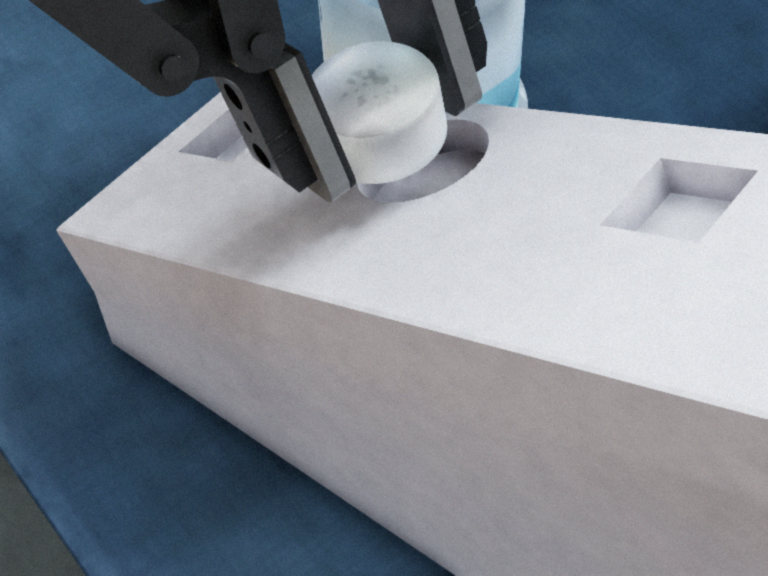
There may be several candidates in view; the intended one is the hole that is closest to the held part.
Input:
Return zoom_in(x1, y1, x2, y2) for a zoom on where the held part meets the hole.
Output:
zoom_in(240, 20, 540, 320)
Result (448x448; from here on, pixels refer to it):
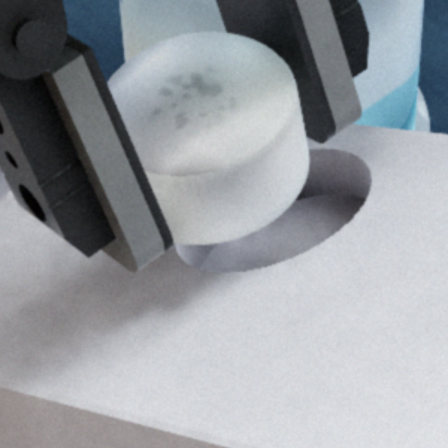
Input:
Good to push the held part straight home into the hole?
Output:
Not yet. Tilt the held part's rear end 7.2 deg left and 18.5 deg away from the camera, pivoting on its leading end. Move the held part 6.3 mm right and 2.7 mm away from the camera. Then slide it straight in.
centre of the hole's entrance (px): [272, 208]
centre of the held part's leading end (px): [211, 170]
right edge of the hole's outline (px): [368, 167]
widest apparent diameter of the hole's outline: 208 px
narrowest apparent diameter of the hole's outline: 101 px
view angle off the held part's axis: 44.6 deg
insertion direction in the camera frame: [0.35, 0.76, 0.55]
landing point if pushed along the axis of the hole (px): [237, 232]
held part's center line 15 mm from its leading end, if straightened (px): [175, 87]
